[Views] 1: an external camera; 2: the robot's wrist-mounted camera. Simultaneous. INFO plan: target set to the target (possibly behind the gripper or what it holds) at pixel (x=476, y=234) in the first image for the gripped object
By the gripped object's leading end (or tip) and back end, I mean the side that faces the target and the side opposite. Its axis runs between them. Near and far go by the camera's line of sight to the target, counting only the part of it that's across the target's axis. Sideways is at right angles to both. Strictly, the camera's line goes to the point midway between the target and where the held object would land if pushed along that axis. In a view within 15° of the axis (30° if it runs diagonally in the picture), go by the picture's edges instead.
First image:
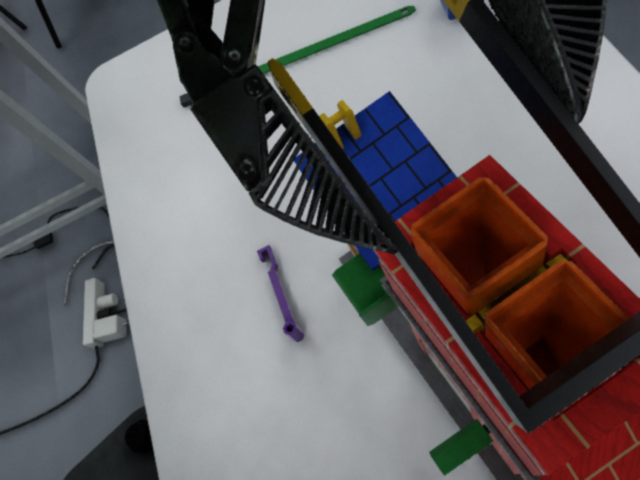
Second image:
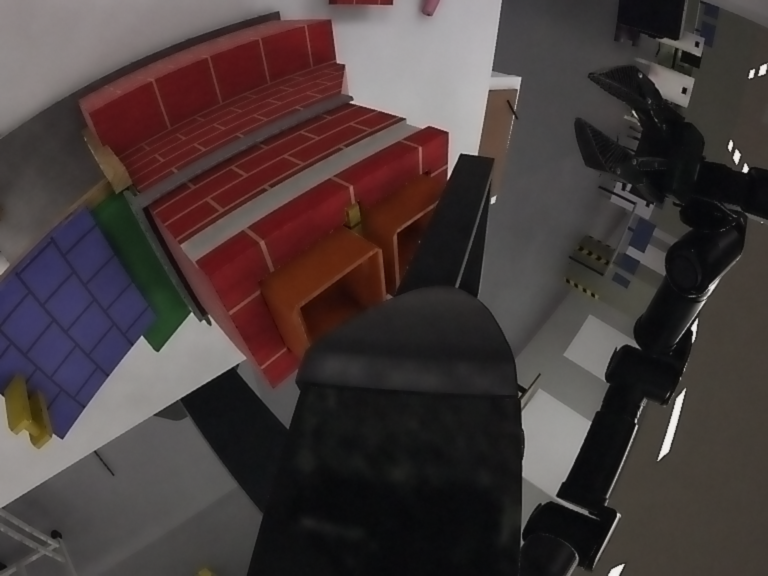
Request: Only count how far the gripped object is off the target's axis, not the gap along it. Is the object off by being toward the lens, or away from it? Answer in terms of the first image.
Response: Away from the lens, 5.3 mm.

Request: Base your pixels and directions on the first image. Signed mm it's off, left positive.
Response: 1.1 mm

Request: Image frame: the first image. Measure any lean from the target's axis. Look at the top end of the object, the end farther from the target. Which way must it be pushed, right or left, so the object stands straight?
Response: Left

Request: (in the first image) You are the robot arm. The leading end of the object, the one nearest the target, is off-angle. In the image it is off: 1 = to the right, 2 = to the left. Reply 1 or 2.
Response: 2

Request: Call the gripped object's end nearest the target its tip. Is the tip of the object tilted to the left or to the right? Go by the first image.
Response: The tip is tilted to the left.

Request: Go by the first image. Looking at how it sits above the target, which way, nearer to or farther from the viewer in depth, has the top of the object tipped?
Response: Toward the viewer

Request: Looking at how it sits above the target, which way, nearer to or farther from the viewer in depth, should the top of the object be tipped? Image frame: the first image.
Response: Away from the viewer
